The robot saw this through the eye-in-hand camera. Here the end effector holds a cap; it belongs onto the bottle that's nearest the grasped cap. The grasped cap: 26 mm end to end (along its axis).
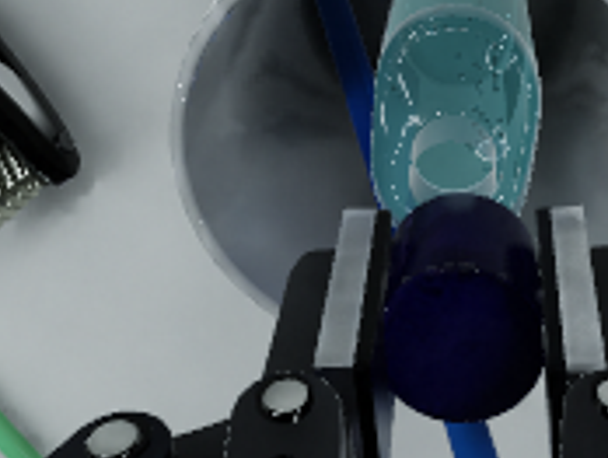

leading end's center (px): (462, 259)
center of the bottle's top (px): (455, 154)
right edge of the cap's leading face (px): (536, 263)
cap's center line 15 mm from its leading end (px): (460, 307)
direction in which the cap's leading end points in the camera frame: [0.09, -0.27, 0.96]
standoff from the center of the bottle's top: 34.2 mm
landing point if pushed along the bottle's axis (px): (464, 157)

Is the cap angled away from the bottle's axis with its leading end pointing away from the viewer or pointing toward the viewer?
away

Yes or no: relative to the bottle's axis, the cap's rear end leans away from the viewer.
no

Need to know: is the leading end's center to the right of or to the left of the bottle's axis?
right

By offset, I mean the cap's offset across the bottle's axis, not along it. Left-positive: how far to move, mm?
1.7 mm
